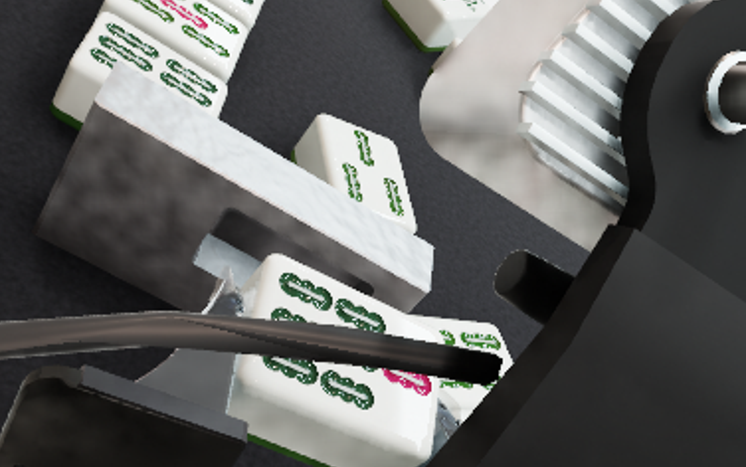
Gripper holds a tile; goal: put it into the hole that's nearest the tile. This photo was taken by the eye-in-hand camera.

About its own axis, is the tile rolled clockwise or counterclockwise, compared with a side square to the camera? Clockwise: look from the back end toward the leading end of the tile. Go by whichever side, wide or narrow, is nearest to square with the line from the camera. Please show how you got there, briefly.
Across its leading end, its midline runs from (251, 271) to (420, 351)
Square to the camera, that would run from (242, 294) to (435, 331)
So it's rolled about 23° clockwise
Final answer: Clockwise
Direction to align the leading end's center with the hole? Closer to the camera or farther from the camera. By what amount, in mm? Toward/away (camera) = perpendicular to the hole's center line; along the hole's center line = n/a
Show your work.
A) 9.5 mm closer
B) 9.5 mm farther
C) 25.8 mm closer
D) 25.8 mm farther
Leading end at (339, 313), hole at (283, 275)
Gap along the axis ≈ 37.0 mm
Pushed straight in, it lands at (358, 211)
Its miss has a component of 78.3 px closer to the camera
Scale that way ≈ 3.03 px/mm
Offset = 78.3 / 3.03 = 25.8 mm
Final answer: D
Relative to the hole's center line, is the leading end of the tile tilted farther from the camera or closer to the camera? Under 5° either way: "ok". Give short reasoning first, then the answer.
If it were straight, the tile would be seen about 43° from end-on
It's seen about 54° from end-on
Its back end leans 54 - 43 = 11° farther from the camera, so its leading end points closer to the camera
Final answer: Closer
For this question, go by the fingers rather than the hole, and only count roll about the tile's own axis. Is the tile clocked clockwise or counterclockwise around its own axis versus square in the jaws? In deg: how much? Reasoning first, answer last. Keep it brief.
Across its leading end, its midline runs from (251, 271) to (420, 351)
Square in the fingers, that would run from (252, 271) to (420, 351)
So it's rolled about 1° counterclockwise
Final answer: 1° counterclockwise
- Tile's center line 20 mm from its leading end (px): (324, 388)
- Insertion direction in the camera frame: [0.12, -0.73, 0.67]
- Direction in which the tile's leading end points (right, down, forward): [0.15, -0.84, 0.52]
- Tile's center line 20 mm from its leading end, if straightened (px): (327, 378)
